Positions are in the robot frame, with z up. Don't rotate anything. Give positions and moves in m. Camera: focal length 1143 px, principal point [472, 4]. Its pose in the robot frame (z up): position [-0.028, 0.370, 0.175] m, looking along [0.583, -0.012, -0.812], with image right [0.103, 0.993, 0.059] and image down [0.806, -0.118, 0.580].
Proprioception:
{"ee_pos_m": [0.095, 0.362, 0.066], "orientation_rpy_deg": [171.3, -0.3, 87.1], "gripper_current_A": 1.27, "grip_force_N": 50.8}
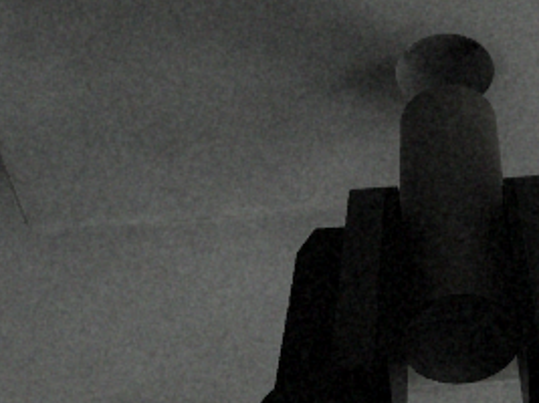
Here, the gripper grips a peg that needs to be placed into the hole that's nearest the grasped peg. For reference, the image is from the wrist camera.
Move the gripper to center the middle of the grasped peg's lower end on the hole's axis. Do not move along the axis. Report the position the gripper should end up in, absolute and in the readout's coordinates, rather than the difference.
[0.093, 0.362, 0.066]
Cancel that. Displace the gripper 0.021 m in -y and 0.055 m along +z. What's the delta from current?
[0.000, -0.021, 0.055]
